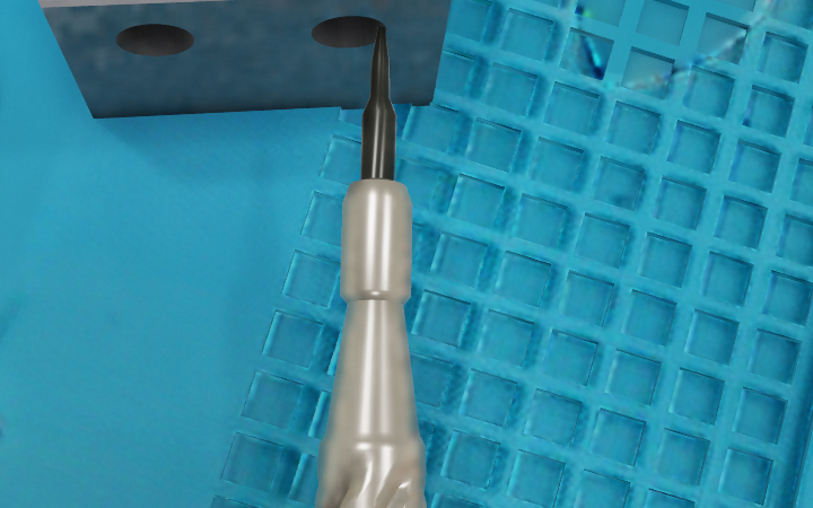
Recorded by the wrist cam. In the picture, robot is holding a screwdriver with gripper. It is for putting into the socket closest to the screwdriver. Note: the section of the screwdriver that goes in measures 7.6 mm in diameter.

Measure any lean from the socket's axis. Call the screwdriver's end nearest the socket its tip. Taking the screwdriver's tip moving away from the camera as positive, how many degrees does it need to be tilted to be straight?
3°
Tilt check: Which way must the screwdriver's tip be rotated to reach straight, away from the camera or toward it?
The tip must be rotated 3° away from the camera.
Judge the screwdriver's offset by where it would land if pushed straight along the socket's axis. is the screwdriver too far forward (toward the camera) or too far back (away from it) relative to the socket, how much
too far forward, 3 mm
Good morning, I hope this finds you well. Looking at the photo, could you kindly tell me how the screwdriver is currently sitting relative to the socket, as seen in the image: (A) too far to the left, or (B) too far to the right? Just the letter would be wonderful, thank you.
B
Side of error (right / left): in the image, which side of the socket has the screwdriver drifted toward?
Right
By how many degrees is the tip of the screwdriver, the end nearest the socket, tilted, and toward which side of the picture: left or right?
6° to the right
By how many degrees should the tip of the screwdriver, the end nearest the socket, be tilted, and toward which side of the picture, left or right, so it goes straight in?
6° to the left
